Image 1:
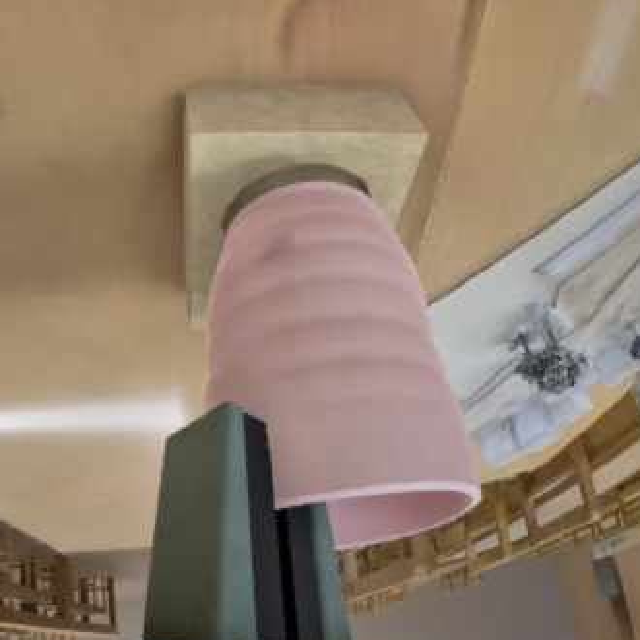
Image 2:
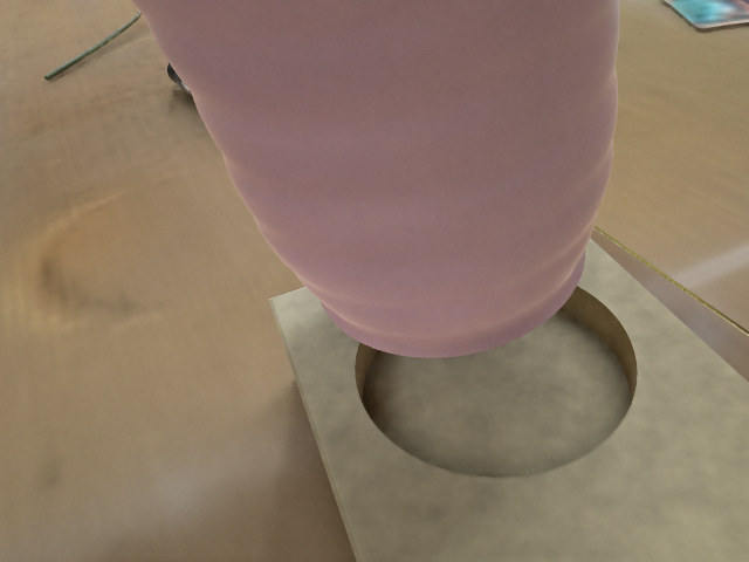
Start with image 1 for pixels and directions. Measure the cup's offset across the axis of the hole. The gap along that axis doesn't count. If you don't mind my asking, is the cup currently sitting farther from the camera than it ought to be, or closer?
closer

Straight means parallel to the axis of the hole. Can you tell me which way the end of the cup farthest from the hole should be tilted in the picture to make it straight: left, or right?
Right

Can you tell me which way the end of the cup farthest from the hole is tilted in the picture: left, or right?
Left

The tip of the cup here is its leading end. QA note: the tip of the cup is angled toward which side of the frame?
Right
